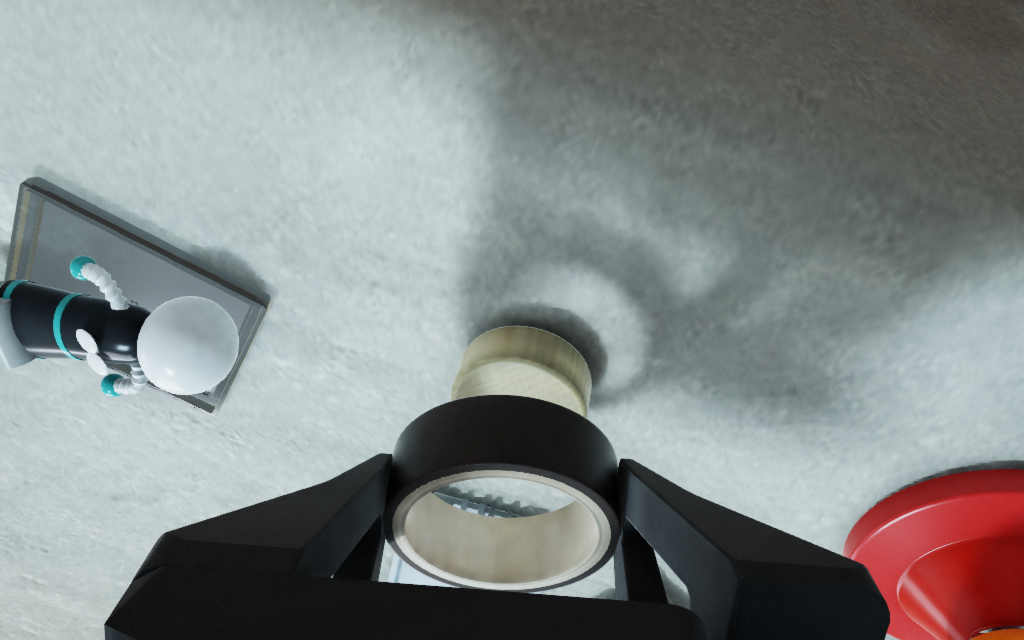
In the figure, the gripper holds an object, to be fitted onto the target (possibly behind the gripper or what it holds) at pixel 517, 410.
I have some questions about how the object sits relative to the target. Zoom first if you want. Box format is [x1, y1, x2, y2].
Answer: [350, 310, 680, 640]
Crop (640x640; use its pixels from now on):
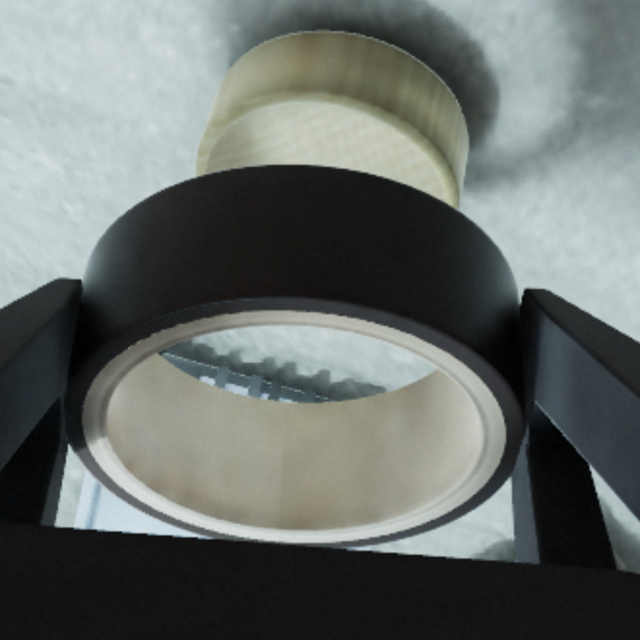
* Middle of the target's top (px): (324, 194)
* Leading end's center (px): (300, 304)
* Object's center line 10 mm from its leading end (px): (296, 380)
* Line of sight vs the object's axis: 53.9 deg
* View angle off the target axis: 47.1 deg
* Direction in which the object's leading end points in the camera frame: [0.04, -0.70, 0.72]
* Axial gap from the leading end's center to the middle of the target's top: 17.0 mm
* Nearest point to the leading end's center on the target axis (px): (298, 302)
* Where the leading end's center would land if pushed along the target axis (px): (326, 196)

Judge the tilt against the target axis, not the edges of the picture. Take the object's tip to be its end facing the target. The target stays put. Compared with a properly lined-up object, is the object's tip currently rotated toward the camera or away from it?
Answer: The tip is rotated 2.7° toward the camera.

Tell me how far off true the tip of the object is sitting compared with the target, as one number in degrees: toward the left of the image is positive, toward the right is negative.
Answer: 8.4°
